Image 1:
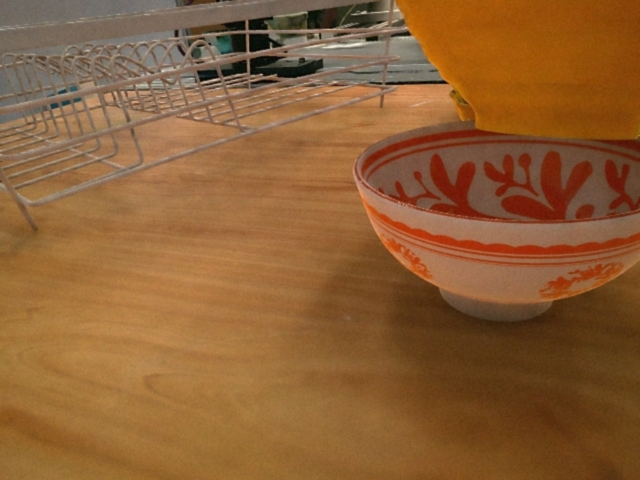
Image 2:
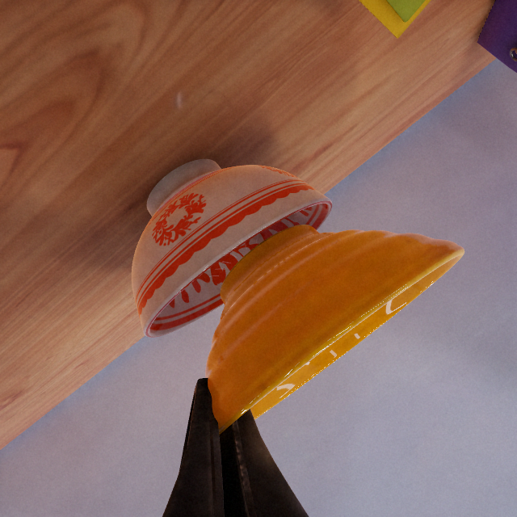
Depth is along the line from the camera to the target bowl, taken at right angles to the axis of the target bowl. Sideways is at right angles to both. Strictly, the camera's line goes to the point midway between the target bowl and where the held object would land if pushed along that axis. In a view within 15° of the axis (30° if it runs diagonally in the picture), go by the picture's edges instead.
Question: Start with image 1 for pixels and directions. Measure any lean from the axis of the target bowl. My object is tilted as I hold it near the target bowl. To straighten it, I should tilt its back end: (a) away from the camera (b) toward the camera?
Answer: b
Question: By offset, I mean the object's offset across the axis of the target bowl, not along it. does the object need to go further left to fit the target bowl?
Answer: yes
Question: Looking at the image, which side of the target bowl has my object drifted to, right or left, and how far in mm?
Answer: Right, 15 mm
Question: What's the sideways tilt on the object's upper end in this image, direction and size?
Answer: Right, 3°
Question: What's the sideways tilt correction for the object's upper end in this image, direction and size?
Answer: Left, 3°
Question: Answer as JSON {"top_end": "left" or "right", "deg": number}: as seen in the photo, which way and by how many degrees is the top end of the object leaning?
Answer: {"top_end": "right", "deg": 3}
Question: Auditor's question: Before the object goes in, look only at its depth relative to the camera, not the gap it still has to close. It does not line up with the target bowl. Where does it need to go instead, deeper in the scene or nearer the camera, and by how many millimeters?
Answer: Nearer the camera, 12 mm
